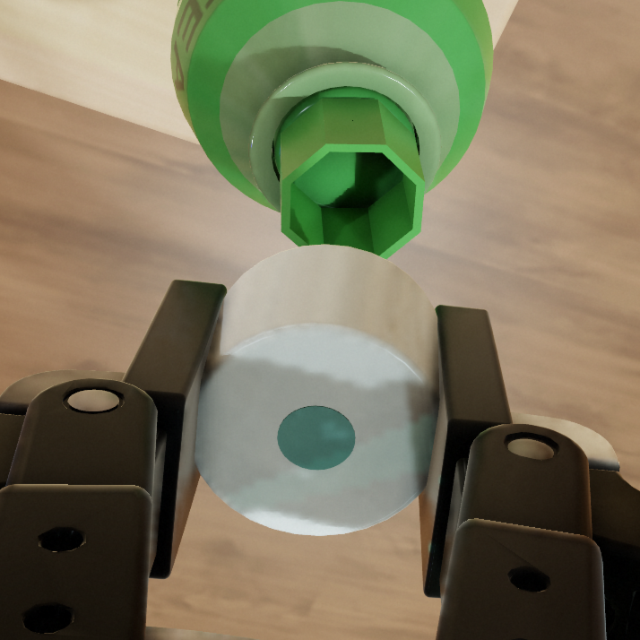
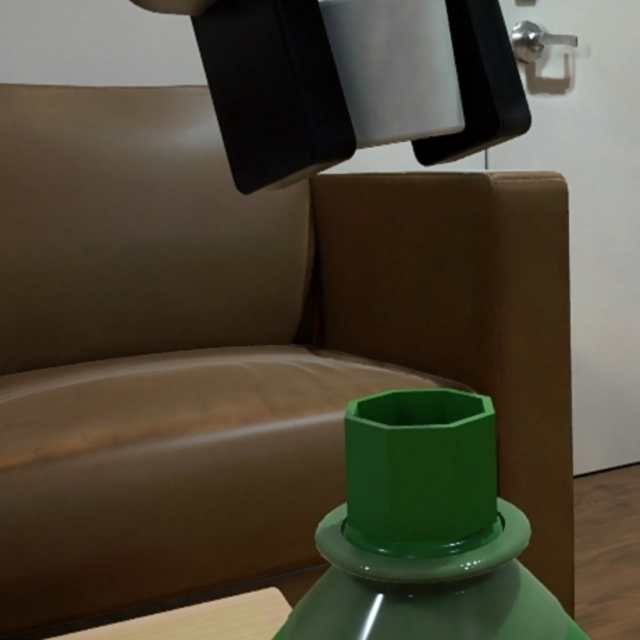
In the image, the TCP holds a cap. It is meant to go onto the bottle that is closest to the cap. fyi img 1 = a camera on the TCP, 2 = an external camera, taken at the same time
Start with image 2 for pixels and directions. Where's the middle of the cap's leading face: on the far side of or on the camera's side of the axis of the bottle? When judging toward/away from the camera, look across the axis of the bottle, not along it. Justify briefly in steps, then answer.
Image 2: leading end at [369, 146], bottle at [419, 407]
Image 1: leading end at [328, 343], bottle at [353, 207]
Let g be the gap along the axis, d the offset away from image 2's camera, and s the offset to the right in image 2
s ≈ -6.6 mm
In image 2 it looks 39.1 mm out along the axis: 0.97 g + 0.26 d + 0.01 s = 39.1
In image 1 it looks -5.4 mm across the axis (right is positive): 0.79 d + 0.62 s = -5.4
Solving: g = 40.8 mm, d = -1.7 mm
Answer: camera's side
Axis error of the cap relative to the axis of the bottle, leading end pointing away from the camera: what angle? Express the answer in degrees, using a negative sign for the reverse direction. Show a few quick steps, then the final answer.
Leading end at [369, 146]
20 mm back along its center line: [347, 16]
If it were straight, that would be at [365, 15]
The difference has a component of 0.5 px towards the camera
At about 1.14 px/mm, that's 0.5 / 1.14 = 0.4 mm
Its back end leans asin(0.4 / 20) = 1° that way, so its leading end points away from the camera
Answer: 1
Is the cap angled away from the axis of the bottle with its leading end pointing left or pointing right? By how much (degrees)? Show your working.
Leading end at [369, 146]
20 mm back along its center line: [347, 16]
If it were straight, that would be at [365, 15]
The difference has a component of 18.3 px left
At about 6.6 px/mm, that's 18.3 / 6.6 = 2.8 mm
Its back end leans asin(2.8 / 20) = 8° that way, so its leading end points right
Answer: right, 8 degrees
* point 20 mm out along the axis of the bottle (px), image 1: [361, 275]
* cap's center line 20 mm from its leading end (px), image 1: [316, 434]
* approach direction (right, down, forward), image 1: [-0.15, -0.50, 0.85]
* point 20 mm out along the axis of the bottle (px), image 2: [416, 280]
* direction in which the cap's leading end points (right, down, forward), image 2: [0.16, 0.98, 0.07]
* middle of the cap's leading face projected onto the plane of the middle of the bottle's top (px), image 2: [377, 411]
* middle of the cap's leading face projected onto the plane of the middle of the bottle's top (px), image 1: [316, 189]
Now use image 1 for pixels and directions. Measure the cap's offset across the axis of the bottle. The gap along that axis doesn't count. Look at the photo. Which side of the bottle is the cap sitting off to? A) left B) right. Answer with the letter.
A
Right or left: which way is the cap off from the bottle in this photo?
It's off to the left.
